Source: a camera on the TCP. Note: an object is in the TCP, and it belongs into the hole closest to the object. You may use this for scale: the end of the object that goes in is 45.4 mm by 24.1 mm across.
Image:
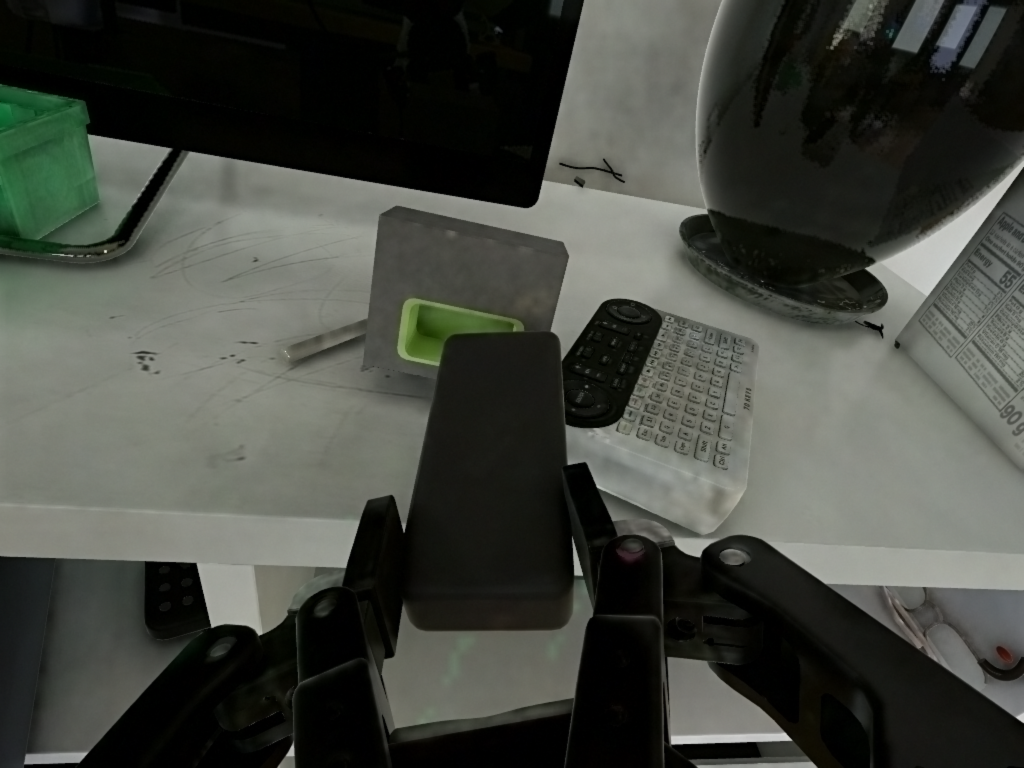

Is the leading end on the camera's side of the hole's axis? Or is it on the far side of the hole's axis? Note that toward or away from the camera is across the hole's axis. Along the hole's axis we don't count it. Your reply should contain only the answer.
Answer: Camera's side
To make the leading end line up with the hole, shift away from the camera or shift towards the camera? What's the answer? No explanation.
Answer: Away
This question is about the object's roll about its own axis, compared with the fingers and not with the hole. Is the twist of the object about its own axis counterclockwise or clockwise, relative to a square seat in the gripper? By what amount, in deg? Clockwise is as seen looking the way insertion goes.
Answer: 3° clockwise
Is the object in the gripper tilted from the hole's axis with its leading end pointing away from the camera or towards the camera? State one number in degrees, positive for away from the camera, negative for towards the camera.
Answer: -17
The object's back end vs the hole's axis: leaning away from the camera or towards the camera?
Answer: Away
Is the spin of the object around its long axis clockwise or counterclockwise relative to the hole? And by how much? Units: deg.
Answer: 15° counterclockwise
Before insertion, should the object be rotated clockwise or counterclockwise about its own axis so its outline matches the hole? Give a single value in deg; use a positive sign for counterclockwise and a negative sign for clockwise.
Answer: -15
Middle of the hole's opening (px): (460, 339)
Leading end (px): (503, 352)
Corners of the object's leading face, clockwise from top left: (449, 331), (554, 328), (555, 371), (456, 374)
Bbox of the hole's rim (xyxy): [403, 301, 518, 376]
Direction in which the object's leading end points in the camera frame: [0.03, -0.66, 0.75]
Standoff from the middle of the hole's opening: 17 mm
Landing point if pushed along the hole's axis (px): (504, 338)
